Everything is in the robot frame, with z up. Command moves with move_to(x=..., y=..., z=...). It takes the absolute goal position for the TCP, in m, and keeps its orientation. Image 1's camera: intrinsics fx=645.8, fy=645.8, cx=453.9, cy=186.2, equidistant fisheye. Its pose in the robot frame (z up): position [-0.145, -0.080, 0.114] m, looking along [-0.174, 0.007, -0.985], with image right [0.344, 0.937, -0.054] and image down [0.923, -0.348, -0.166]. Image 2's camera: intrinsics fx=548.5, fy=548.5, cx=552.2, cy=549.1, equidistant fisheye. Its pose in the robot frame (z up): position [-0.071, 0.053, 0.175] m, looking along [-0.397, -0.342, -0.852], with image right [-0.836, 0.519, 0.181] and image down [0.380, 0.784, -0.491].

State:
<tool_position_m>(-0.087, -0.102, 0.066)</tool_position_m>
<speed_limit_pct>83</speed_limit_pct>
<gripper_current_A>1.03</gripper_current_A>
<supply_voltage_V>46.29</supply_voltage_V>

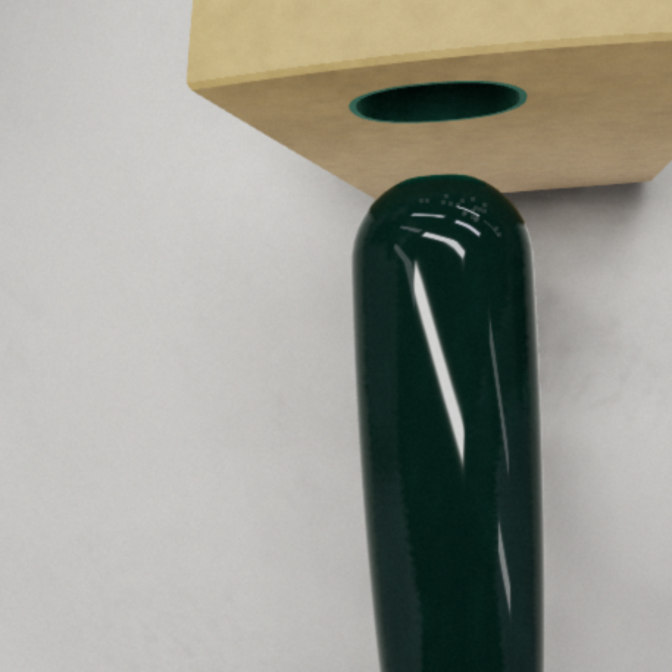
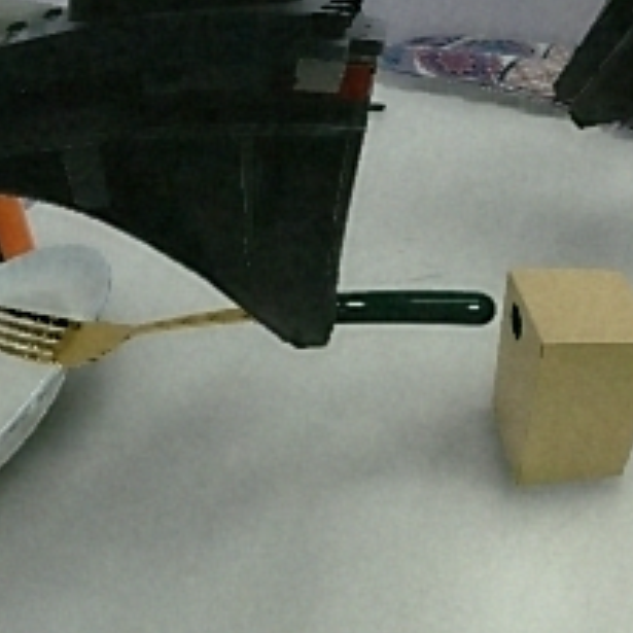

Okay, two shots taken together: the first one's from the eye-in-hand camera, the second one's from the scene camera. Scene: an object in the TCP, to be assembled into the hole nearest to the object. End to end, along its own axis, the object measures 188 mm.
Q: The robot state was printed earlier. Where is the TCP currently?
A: (-0.087, -0.102, 0.066)
